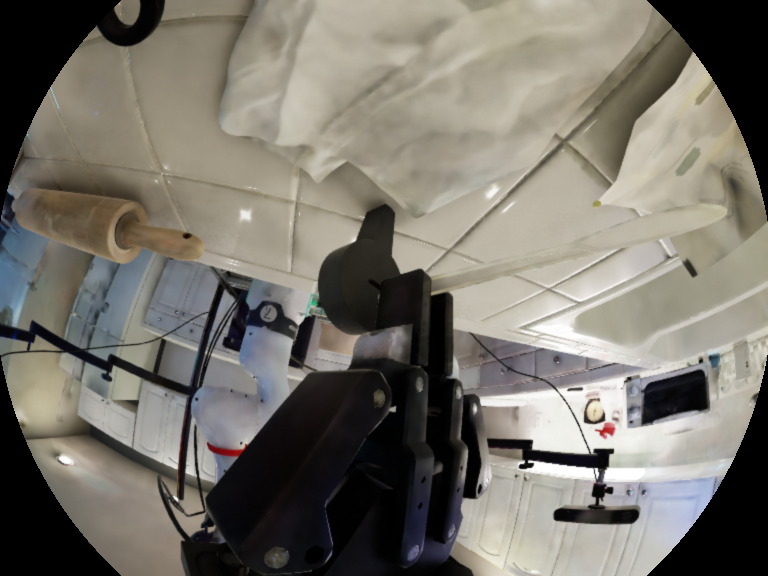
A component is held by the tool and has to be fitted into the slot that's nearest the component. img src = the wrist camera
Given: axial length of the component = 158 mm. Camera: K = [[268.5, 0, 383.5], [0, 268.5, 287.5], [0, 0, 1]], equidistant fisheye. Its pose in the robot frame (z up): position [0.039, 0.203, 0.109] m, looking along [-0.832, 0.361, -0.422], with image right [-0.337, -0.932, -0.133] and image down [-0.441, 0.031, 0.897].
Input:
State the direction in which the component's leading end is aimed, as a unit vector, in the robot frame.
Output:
[-0.35, 0.94, 0.02]

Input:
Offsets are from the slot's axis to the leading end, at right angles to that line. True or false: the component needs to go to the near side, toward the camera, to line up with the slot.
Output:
False

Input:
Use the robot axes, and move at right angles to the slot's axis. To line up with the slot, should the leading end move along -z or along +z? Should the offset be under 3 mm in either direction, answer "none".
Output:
-z

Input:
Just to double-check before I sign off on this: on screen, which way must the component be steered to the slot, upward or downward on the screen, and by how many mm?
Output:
Upward, 7 mm

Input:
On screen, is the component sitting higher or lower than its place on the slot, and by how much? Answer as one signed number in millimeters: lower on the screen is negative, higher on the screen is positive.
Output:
-7 mm

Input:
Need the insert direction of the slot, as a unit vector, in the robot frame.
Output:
[-0.33, 0.94, 0.00]

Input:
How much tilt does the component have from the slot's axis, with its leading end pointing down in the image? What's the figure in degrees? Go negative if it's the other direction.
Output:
1.5

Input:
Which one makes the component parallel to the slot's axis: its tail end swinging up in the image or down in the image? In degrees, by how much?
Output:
Down, 1.5°

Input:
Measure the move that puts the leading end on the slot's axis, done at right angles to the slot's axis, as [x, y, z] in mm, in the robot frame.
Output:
[1.3, 0.5, -7.3]

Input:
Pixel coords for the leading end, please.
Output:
(379, 298)

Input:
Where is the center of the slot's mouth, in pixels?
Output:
(376, 285)

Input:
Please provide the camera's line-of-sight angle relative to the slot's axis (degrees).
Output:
50.3°

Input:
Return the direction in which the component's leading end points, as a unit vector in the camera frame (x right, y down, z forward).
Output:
[-0.76, 0.20, 0.62]

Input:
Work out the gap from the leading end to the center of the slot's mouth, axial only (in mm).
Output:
2 mm

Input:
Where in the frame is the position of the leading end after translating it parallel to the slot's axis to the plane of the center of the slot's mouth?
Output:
(375, 299)

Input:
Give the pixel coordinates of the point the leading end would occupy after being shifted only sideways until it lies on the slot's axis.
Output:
(379, 284)
